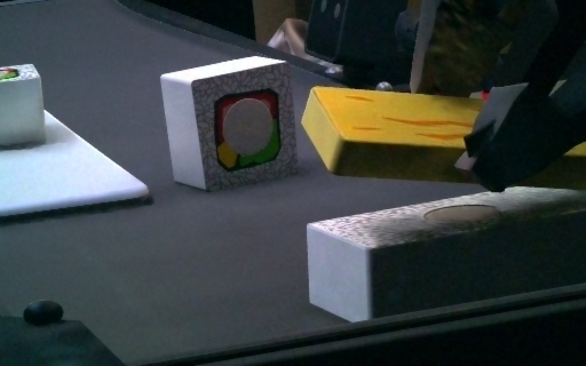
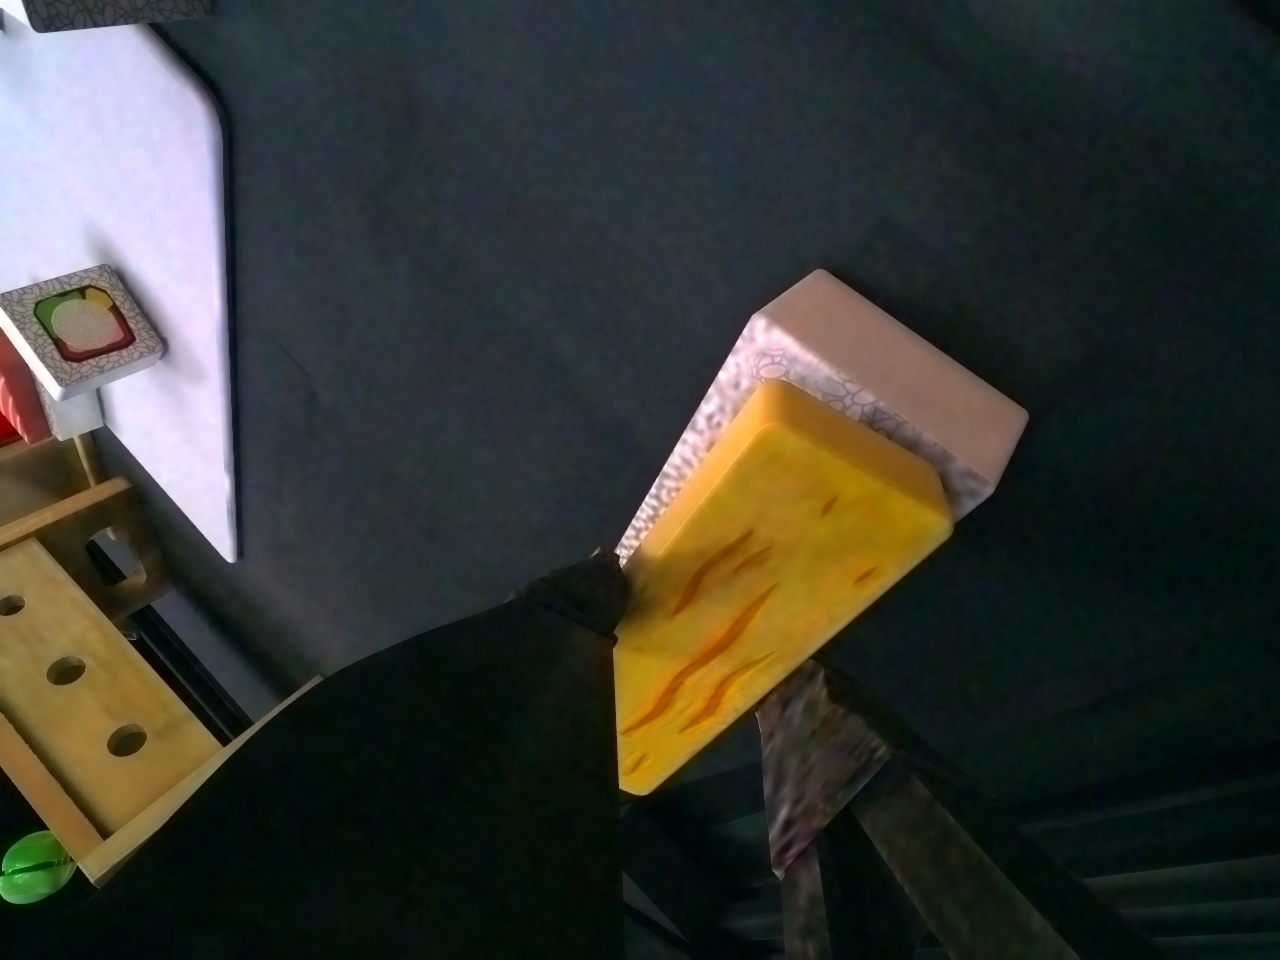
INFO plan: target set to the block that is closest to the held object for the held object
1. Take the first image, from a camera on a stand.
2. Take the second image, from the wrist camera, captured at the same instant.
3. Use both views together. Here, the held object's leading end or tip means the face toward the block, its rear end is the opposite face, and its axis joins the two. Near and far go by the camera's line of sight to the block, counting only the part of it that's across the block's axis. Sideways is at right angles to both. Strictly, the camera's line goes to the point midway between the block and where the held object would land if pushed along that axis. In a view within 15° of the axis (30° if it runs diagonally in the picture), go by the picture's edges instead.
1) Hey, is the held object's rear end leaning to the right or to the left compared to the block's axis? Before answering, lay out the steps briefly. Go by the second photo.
Leading end at (696, 602)
10 mm back along its center line: (690, 656)
If it were straight, that would be at (659, 645)
The difference has a component of 30.7 px to the right
At about 7.35 px/mm, that's 30.7 / 7.35 = 4.2 mm
Its rear end leans asin(4.2 / 10) = 25° that way, so its leading end points to the left
Answer: Right
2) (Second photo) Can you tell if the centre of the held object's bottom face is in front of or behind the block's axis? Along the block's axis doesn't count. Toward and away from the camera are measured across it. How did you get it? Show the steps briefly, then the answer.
The second photo: leading end at (696, 602), block at (747, 542)
The first photo: leading end at (452, 157), block at (461, 213)
Let g be the gap along the axis, d the offset away from the second photo's camera, and s the offset to the right in the second photo
s ≈ 0.3 mm
In the second photo it looks 11.7 mm out along the axis: 0.72 g + 0.69 d = 11.7
In the first photo it looks 14.1 mm out along the axis: 0.98 g - 0.09 d - 0.19 s = 14.1
Solving: g = 14.6 mm, d = 1.7 mm
Answer: Behind
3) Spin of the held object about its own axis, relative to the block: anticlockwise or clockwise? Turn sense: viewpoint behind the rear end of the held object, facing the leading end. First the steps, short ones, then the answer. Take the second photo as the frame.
Across its leading end, its midline runs from (621, 565) to (768, 637)
Matched to the block, that would run from (618, 569) to (772, 634)
So it's rolled about 4° clockwise
Answer: Clockwise
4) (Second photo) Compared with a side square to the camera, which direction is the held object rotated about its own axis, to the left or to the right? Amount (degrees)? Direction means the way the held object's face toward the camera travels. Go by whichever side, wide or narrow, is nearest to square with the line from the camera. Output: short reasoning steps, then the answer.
Across its leading end, its midline runs from (621, 565) to (768, 637)
Square to the camera, that would run from (612, 591) to (783, 613)
So it's rolled about 26° to the right
Answer: Right, 26°
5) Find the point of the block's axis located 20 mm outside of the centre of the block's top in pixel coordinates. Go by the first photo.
(455, 135)
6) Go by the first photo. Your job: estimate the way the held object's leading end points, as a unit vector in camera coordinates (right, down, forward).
[-0.25, 0.83, 0.49]
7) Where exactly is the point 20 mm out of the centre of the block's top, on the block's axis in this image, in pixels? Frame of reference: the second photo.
(680, 618)
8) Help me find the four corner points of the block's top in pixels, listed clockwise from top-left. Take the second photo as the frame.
(755, 300), (1002, 490), (741, 703), (598, 573)
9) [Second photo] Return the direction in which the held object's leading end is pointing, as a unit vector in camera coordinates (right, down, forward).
[0.15, -0.60, 0.79]
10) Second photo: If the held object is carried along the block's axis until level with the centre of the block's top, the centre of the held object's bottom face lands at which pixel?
(744, 548)
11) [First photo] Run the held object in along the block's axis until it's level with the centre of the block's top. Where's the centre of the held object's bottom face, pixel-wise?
(456, 214)
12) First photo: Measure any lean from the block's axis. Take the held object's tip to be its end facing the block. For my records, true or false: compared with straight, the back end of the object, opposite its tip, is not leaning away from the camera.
True
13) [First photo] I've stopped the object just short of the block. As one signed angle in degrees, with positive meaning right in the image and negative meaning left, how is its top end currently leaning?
20°
